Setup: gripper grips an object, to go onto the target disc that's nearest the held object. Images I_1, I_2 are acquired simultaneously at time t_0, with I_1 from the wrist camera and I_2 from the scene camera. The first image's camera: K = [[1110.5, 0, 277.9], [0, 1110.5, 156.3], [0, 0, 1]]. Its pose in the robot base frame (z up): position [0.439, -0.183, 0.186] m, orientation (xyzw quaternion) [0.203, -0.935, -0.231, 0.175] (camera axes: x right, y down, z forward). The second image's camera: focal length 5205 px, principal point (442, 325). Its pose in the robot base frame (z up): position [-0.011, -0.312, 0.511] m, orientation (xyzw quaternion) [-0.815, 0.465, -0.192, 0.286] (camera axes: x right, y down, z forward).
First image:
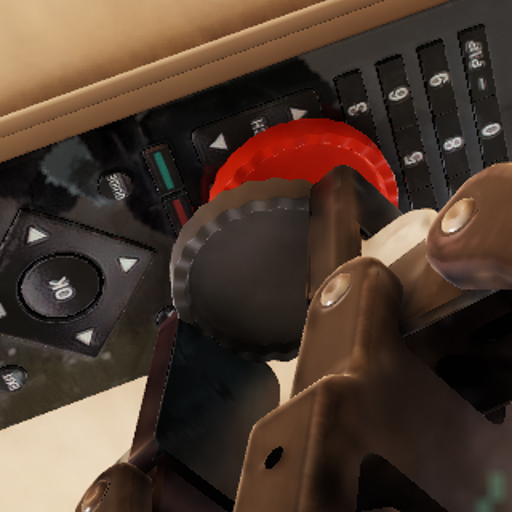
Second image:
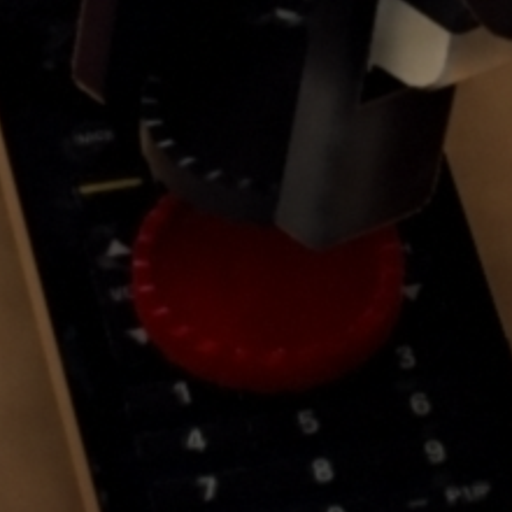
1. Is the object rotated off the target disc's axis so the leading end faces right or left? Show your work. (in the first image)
Leading end at (272, 261)
10 mm back along its center line: (279, 300)
If it were straight, that would be at (287, 298)
The difference has a component of 7.7 px left
At about 6.47 px/mm, that's 7.7 / 6.47 = 1.2 mm
Its rear end leans asin(1.2 / 10) = 7° that way, so its leading end points right
Answer: Right
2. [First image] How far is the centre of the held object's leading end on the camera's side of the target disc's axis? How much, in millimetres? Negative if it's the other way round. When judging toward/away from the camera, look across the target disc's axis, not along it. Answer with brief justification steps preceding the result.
The first image: leading end at (272, 261), target disc at (308, 217)
The second image: leading end at (277, 140), target disc at (268, 258)
Let g be the gap along the axis, d the offset away from the first image's camera, and s the offset to the right in the first image
s ≈ -8.5 mm
In the first image it looks 3.9 mm out along the axis: 0.6 g + 0.8 d + 0.03 s = 3.9
In the second image it looks 14.3 mm out along the axis: 0.66 g - 0.23 d - 0.72 s = 14.3
Solving: g = 11.3 mm, d = -3.3 mm
Answer: 3.3
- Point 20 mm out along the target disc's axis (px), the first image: (341, 287)
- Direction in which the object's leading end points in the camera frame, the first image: [-0.12, -0.53, 0.84]
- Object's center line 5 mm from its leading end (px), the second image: (278, 109)
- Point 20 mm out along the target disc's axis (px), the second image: (272, 148)
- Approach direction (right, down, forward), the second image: [-0.05, 0.65, 0.76]
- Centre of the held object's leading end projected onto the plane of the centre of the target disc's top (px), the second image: (275, 203)
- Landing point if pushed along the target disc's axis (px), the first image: (256, 222)
